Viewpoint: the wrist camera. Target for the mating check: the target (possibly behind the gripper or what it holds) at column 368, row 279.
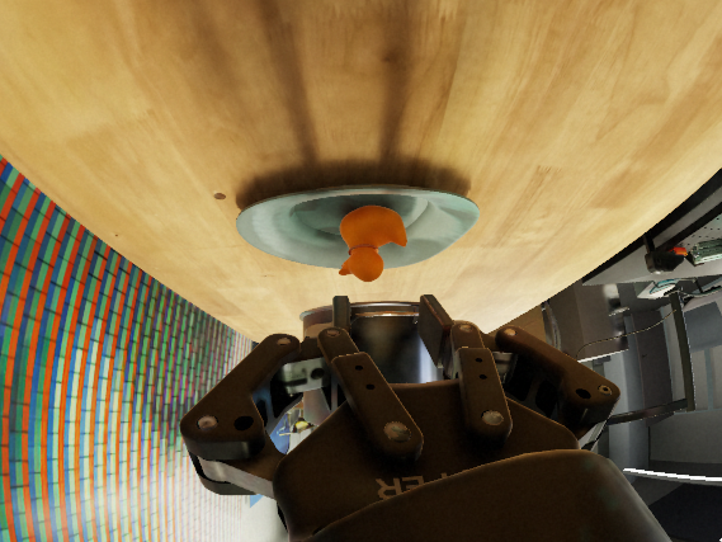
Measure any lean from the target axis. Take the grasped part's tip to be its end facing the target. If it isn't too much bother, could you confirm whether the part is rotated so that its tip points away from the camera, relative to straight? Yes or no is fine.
No
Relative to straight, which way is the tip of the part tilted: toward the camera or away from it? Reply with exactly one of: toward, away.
toward
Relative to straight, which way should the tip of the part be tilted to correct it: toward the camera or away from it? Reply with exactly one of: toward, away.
away
